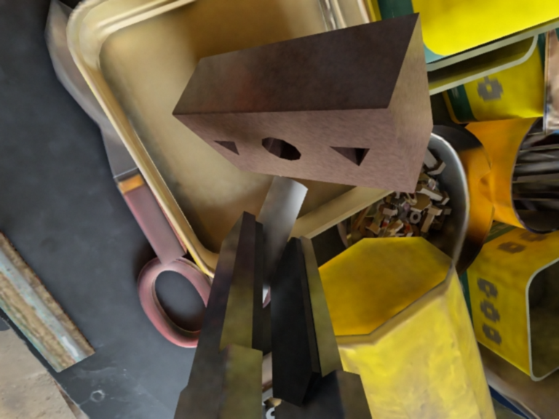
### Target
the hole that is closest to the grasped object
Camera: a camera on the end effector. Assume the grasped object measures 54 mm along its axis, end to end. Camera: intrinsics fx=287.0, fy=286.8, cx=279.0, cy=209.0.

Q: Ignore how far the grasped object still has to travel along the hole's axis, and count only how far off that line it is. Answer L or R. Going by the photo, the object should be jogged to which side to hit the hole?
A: L
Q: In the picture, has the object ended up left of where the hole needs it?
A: No
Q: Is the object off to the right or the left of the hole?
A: It's off to the right.
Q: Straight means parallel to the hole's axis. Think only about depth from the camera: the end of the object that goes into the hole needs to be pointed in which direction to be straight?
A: Away from the camera
